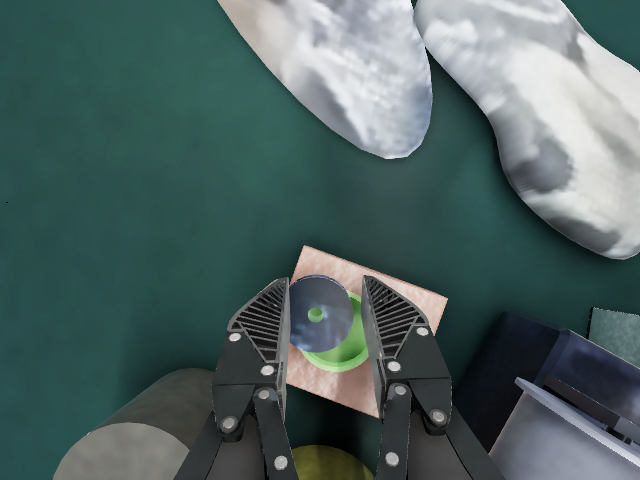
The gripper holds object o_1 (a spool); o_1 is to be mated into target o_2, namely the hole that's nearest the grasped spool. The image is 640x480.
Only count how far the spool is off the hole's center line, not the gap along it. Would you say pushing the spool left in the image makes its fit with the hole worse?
Yes
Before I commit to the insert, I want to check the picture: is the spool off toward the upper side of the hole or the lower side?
It's off toward the upper side in the picture.
